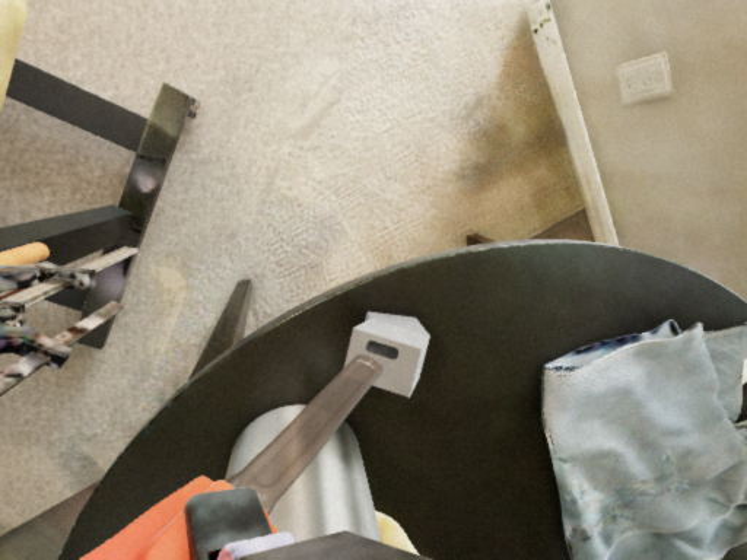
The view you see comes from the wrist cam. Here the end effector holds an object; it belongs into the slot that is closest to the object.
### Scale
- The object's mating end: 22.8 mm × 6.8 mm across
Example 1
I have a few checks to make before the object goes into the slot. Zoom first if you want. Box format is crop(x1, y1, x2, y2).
crop(310, 280, 460, 430)
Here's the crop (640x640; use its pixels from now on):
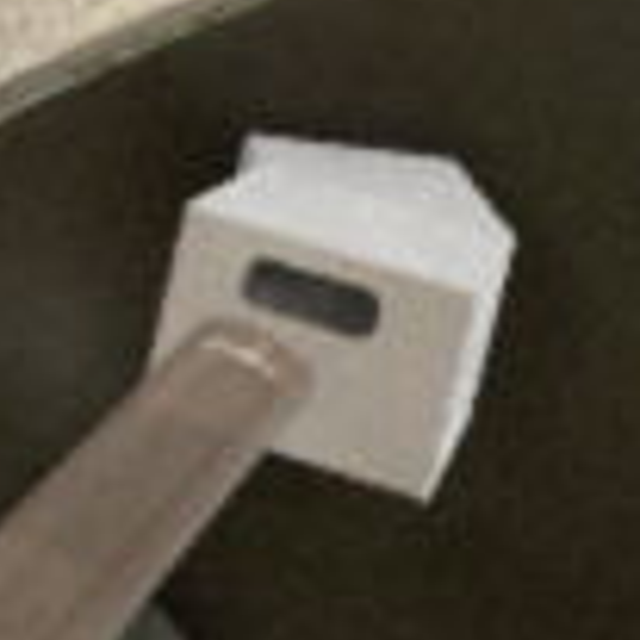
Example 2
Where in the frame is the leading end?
[267, 349]
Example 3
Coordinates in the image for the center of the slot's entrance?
[310, 298]
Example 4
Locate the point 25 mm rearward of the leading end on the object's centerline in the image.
[229, 390]
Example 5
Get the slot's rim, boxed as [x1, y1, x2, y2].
[237, 252, 384, 344]
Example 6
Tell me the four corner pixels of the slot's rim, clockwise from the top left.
[249, 252], [384, 294], [372, 344], [237, 301]
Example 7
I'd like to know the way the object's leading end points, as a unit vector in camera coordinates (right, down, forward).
[0.25, -0.07, 0.97]
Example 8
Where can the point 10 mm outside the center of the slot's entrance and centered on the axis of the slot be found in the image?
[296, 310]
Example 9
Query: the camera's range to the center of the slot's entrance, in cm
29.9 cm
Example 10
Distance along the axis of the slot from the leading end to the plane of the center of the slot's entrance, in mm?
Hard to tell at this size: probably 0 to 14 mm. A closer look would help.
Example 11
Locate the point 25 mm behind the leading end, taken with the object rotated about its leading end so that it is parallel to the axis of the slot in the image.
[227, 387]
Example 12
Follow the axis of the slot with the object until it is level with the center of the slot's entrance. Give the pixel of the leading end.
[270, 346]
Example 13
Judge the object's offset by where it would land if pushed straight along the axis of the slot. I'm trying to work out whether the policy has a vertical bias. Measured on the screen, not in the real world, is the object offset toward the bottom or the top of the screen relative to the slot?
Bottom
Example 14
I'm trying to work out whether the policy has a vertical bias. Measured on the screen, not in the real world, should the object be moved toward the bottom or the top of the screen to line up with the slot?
Top
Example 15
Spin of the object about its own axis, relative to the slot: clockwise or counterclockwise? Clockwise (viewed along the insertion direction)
Clockwise
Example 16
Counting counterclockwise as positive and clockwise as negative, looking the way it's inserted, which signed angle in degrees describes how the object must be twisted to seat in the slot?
13°
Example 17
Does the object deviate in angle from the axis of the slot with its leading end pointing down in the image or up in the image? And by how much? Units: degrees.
1° up
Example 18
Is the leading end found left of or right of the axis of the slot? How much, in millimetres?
7.3 mm left
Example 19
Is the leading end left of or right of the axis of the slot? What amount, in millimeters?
7.3 mm left
